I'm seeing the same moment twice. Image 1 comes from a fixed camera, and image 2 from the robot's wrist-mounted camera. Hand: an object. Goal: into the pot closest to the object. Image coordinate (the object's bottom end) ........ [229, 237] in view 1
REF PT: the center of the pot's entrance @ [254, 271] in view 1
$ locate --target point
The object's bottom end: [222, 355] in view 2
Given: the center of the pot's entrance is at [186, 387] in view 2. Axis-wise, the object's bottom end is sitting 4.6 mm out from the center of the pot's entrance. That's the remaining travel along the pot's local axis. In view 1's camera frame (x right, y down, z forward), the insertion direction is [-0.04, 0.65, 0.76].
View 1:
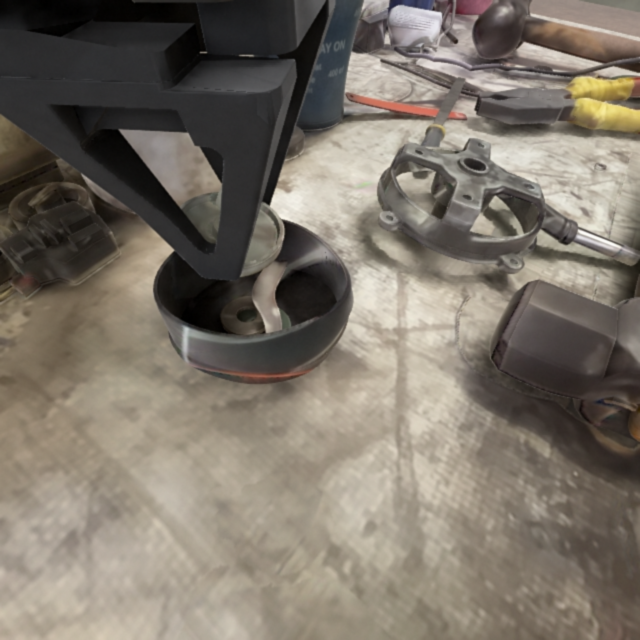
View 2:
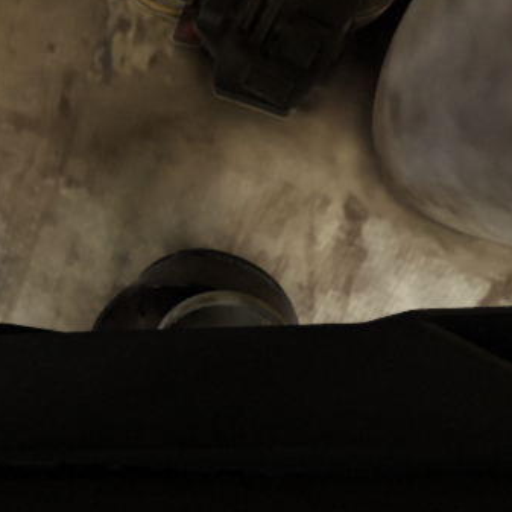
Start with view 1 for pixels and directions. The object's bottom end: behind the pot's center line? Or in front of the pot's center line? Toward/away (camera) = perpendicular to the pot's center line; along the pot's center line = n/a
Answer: behind
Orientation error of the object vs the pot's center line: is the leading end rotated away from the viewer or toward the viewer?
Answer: away
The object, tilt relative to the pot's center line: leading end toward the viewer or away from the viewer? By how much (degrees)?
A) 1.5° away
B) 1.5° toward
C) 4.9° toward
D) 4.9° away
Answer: D
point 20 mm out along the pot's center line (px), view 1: [249, 229]
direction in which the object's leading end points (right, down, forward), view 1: [-0.20, 0.60, 0.77]
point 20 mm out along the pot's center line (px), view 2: [179, 423]
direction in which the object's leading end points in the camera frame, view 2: [0.06, -0.39, 0.92]
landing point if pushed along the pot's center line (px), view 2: [222, 349]
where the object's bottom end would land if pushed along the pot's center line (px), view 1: [230, 247]
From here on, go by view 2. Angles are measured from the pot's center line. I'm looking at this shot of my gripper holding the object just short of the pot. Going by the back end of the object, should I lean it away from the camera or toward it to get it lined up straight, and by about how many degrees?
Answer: Toward the camera, 9.6°
